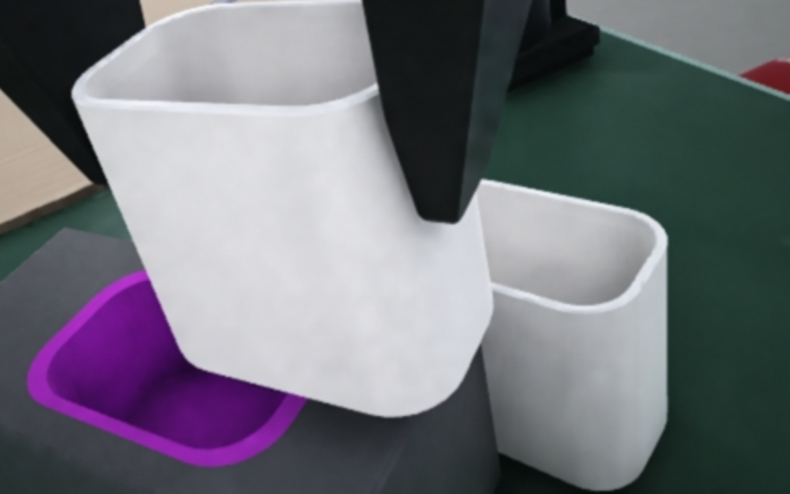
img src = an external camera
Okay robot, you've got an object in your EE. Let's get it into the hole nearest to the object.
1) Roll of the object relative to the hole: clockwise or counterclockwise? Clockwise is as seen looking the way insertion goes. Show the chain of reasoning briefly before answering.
Across its bottom, its midline runs from [209, 297] to [478, 352]
Matched to the hole, that would run from [211, 294] to [477, 355]
So it's rolled about 2° counterclockwise
So: Counterclockwise
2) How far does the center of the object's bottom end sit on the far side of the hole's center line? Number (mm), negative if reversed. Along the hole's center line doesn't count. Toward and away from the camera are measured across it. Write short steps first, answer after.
Bottom at [330, 321], hole at [179, 351]
Gap along the axis ≈ 14.8 mm
Pushed straight in, it lands at [350, 396]
Its miss has a component of 101.4 px to the near side
Scale that way ≈ 4.41 px/mm
Offset = 101.4 / 4.41 = 23.0 mm
So: -23.0
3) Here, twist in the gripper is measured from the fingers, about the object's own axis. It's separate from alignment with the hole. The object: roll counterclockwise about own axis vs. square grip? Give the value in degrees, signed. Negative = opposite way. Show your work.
Across its bottom, its midline runs from [209, 297] to [478, 352]
Square in the fingers, that would run from [208, 298] to [479, 350]
So it's rolled about 1° clockwise
So: -1
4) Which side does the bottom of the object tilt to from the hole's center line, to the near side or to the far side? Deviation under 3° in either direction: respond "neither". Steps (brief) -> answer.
If it were straight, the object would be seen about 49° from end-on
It's seen about 49° from end-on
Its top leans 49 - 49 = 0°
So: neither
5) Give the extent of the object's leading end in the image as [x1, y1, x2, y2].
[182, 249, 494, 418]
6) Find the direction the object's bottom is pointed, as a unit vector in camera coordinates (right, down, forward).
[0.25, 0.83, 0.49]
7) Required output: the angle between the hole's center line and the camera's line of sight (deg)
50°
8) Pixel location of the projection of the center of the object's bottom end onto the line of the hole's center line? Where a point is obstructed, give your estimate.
[151, 284]
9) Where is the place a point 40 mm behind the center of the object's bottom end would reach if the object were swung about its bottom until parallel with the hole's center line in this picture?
[258, 63]
